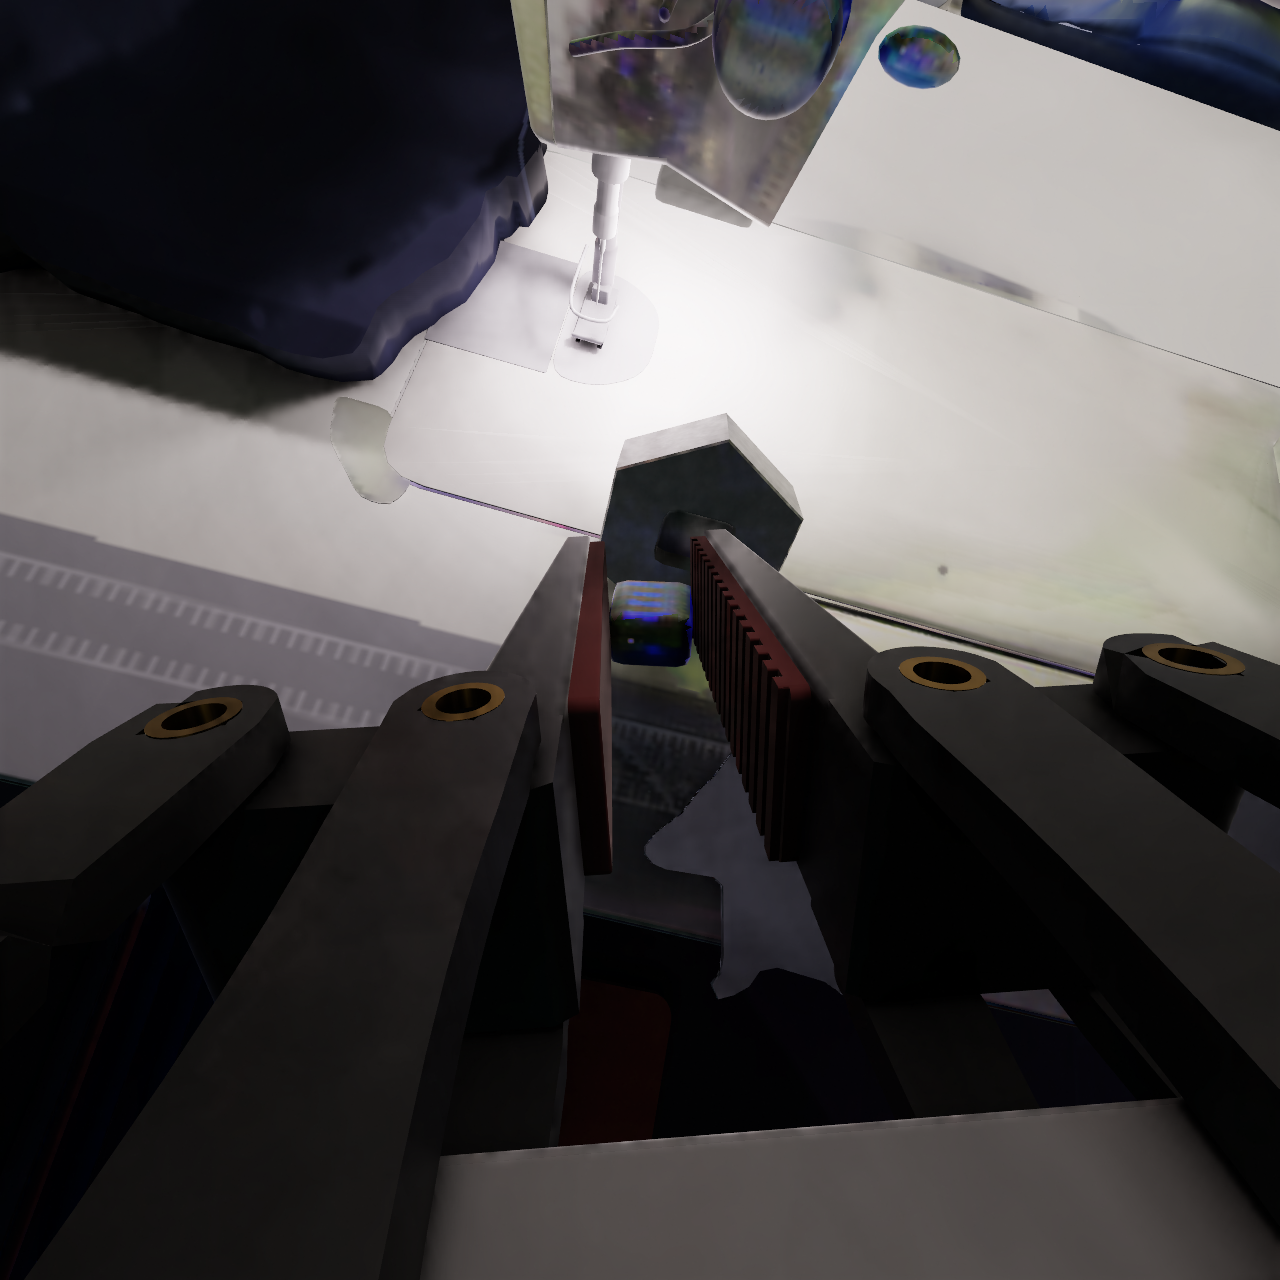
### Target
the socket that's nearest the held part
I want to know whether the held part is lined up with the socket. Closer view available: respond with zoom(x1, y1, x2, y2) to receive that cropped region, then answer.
zoom(510, 320, 840, 650)
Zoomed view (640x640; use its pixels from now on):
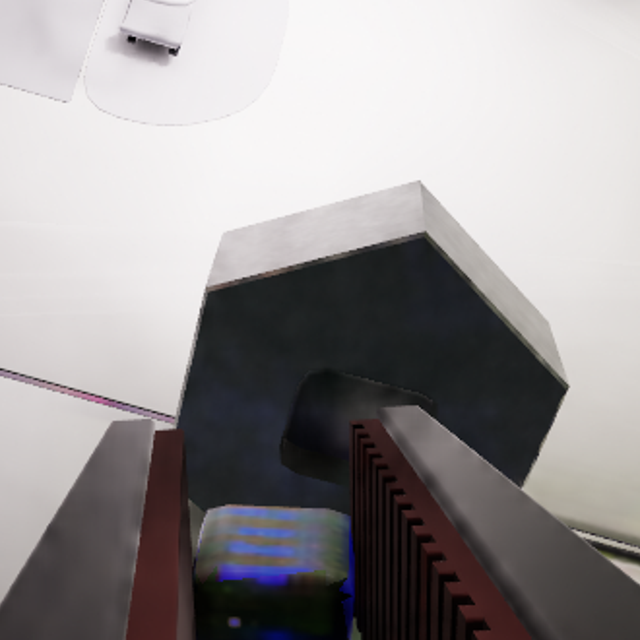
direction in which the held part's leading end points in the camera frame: [0.08, -0.61, 0.79]
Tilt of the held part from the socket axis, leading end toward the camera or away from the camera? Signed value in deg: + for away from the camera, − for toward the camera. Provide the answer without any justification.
-1
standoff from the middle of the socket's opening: 44.1 mm
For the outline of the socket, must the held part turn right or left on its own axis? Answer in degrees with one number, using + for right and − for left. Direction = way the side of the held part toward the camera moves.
+14
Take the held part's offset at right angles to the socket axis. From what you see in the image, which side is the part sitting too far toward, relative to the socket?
The left
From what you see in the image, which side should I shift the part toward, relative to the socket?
The right
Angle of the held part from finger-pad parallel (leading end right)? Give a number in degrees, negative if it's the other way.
+8
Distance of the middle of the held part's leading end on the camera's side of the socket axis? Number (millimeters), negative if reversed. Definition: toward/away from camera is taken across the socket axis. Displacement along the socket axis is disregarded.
+7.1
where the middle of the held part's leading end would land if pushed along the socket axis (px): (298, 386)
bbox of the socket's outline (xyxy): [273, 362, 446, 502]
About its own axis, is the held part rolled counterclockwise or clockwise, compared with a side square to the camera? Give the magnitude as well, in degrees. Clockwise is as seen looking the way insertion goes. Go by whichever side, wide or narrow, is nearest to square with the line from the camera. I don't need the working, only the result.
5° counterclockwise
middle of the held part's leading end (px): (278, 552)
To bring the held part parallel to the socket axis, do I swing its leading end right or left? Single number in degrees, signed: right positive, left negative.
0
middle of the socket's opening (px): (357, 434)
